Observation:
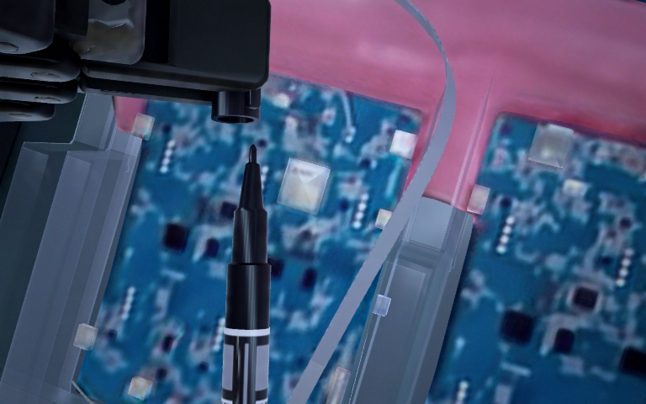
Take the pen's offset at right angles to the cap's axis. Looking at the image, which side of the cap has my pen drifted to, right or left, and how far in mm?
Right, 4.1 mm
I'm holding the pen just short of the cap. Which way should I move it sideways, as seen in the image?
Left.
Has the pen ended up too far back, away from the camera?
No
